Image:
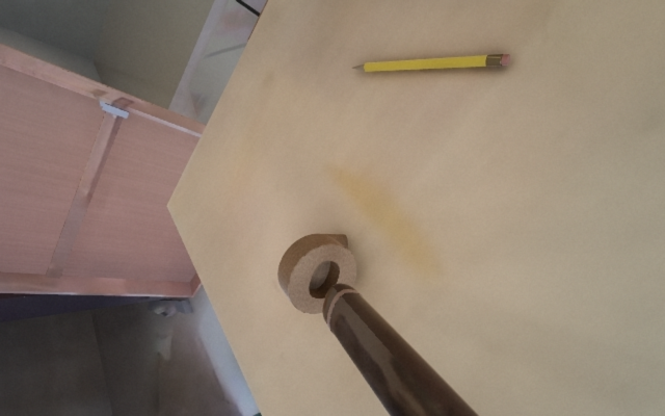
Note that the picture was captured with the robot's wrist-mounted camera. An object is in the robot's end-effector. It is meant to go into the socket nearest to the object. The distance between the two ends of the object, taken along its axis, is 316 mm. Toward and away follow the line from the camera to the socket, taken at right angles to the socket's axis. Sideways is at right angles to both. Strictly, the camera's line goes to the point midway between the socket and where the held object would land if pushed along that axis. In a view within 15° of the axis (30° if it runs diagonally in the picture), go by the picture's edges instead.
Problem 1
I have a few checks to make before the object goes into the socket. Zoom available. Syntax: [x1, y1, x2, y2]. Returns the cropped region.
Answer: [270, 196, 490, 416]
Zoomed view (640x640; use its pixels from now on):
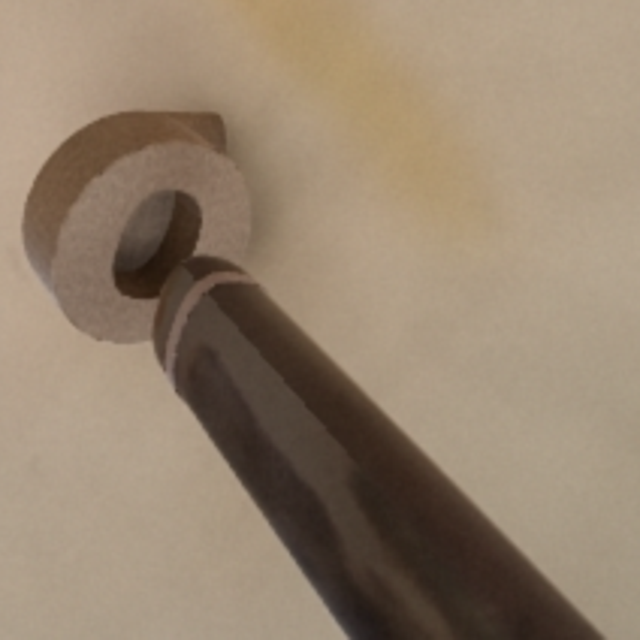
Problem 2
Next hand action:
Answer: Tilt the object's tail end 9° away from the camera, pivoting on its leading end. Move the object 4.5 mm right. Then guide it straight in.
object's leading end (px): (193, 307)
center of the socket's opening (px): (158, 245)
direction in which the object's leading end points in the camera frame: [-0.37, -0.19, 0.91]
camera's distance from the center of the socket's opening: 26.0 cm
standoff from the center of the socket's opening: 25.9 mm
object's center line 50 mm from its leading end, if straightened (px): (313, 435)
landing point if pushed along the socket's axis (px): (146, 257)
